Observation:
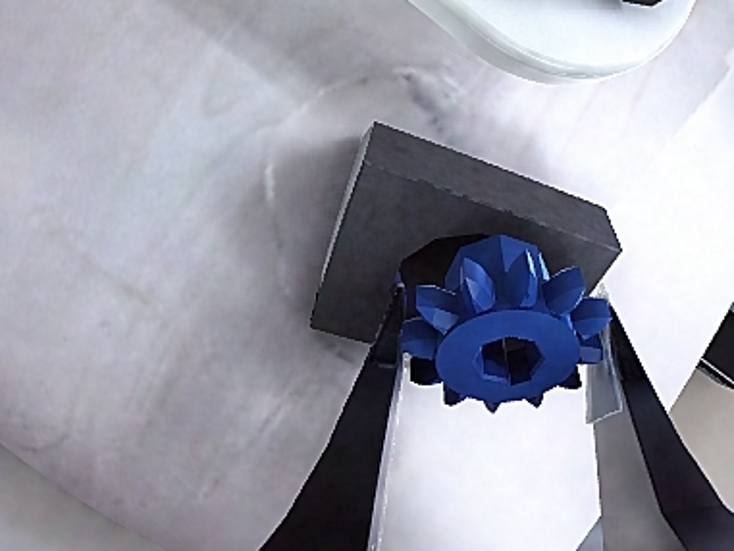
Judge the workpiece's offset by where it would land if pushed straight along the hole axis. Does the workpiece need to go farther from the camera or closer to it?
Farther from the camera, by 13 mm.
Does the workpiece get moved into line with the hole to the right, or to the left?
left
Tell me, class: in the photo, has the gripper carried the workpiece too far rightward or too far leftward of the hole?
It has carried it too far rightward.
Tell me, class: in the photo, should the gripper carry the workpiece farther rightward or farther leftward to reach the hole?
It should carry it farther leftward.
